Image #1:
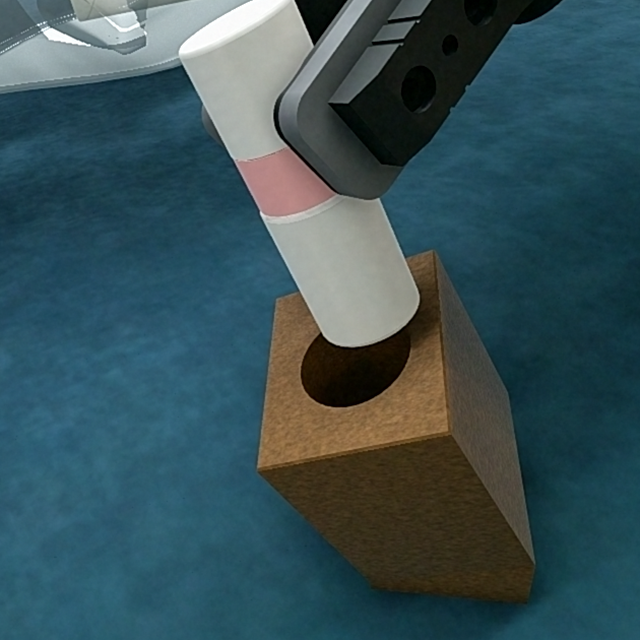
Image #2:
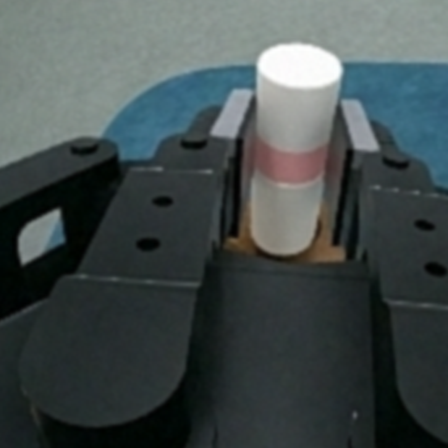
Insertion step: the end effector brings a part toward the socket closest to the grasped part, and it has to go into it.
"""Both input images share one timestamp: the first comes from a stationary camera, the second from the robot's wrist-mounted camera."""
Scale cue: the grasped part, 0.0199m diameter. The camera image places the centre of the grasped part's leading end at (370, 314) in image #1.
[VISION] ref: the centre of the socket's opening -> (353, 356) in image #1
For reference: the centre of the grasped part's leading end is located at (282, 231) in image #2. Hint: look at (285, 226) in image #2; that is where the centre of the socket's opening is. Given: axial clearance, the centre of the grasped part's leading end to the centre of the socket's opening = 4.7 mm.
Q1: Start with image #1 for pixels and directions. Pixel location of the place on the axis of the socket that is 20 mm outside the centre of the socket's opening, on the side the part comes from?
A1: (308, 292)

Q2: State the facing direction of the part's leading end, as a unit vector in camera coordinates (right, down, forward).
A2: [0.45, 0.76, 0.48]

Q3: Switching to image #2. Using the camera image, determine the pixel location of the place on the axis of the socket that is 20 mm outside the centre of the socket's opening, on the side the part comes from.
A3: (283, 176)

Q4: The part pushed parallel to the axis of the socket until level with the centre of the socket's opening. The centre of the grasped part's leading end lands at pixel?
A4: (283, 242)

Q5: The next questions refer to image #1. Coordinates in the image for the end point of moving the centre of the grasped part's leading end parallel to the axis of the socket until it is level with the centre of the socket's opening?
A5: (380, 329)

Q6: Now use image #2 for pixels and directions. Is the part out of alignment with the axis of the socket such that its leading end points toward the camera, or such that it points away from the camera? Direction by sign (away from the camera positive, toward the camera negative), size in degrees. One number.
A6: +10

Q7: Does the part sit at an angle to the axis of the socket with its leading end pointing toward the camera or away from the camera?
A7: Away

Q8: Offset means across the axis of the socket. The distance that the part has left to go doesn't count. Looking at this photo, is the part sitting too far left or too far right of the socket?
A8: It's sitting too far left.

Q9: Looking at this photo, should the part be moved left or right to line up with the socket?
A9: It should be moved right.

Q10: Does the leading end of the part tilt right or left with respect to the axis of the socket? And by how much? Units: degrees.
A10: Left, 6 degrees

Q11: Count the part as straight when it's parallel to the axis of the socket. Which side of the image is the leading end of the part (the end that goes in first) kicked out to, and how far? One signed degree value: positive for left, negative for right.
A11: 6°

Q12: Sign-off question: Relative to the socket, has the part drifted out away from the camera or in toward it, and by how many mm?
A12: In toward the camera, 7.6 mm

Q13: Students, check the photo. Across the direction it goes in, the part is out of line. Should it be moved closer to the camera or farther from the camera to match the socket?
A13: Farther

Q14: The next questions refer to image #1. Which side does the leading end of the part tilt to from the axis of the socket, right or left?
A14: Left

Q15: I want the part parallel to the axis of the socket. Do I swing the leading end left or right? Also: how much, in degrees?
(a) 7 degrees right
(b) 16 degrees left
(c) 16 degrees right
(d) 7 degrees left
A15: a
